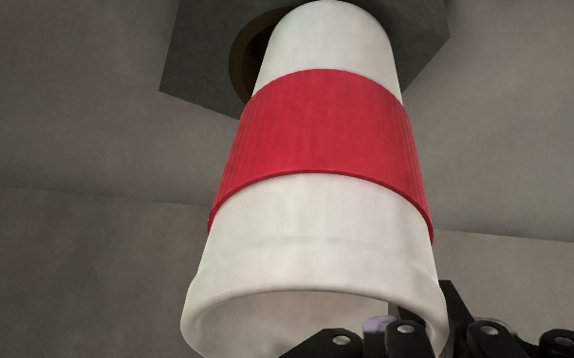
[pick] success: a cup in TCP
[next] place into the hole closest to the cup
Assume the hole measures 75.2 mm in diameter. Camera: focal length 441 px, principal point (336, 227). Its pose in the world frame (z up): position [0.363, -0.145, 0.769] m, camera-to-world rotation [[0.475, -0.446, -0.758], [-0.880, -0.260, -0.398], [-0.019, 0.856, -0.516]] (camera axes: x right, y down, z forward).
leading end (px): (329, 61)
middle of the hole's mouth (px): (307, 78)
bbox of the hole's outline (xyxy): [241, 18, 372, 125]
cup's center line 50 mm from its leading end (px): (326, 123)
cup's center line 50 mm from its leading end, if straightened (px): (327, 129)
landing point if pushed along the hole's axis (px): (330, 56)
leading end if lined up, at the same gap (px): (306, 82)
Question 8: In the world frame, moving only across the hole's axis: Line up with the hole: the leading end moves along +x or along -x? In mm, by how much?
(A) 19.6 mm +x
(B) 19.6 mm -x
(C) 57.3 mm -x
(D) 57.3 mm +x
B
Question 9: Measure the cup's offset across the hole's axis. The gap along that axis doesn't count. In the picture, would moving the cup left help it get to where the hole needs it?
Yes
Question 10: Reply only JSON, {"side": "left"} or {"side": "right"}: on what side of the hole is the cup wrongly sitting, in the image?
{"side": "right"}
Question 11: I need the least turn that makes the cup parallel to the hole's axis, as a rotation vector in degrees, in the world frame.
[2, -4, 0]
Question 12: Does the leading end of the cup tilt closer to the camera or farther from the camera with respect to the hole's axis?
farther
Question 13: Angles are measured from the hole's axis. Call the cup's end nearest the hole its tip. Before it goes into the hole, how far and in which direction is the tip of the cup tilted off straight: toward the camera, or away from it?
4° away from the camera
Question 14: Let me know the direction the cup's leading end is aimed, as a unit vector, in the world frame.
[-0.06, -0.04, -1.00]
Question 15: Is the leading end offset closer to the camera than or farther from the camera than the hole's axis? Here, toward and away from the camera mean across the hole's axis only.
closer
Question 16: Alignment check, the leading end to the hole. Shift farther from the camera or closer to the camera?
farther
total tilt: 4°
